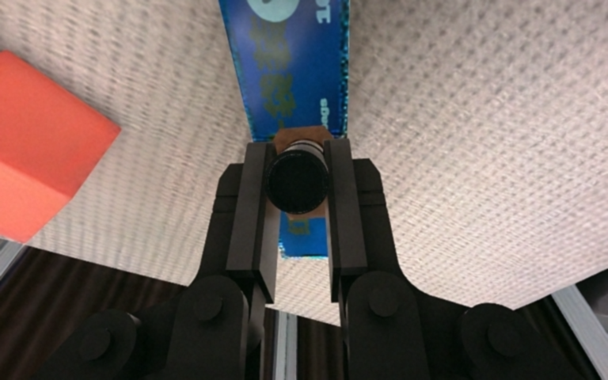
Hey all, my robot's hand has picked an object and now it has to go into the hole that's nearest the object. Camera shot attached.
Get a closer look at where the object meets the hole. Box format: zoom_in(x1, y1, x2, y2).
zoom_in(130, 0, 400, 270)
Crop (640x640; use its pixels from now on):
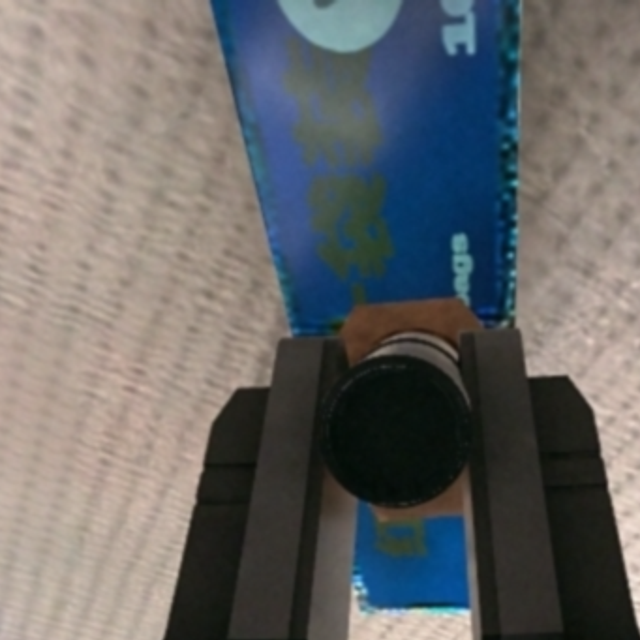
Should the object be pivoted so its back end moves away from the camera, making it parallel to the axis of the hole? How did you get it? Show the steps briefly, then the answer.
Leading end at (414, 387)
30 mm back along its center line: (403, 413)
If it were straight, that would be at (403, 289)
The difference has a component of 111.6 px towards the camera
At about 8.6 px/mm, that's 111.6 / 8.6 = 13.0 mm
Its back end leans asin(13.0 / 30) = 26° that way, so its leading end points away from the camera
=> yes
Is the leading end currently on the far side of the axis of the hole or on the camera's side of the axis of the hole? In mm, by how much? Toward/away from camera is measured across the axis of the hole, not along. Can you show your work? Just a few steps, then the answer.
Leading end at (414, 387), hole at (413, 386)
Gap along the axis ≈ 5.0 mm
Pushed straight in, it lands at (415, 399)
Its miss has a component of 12.7 px towards the camera
Scale that way ≈ 6.13 px/mm
Offset = 12.7 / 6.13 = 2.1 mm
=> camera's side, 2.1 mm
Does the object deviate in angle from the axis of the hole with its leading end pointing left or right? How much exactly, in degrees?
right, 3 deg
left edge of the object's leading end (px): (360, 393)
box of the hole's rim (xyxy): [349, 327, 477, 448]
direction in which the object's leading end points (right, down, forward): [0.04, -0.17, 0.98]
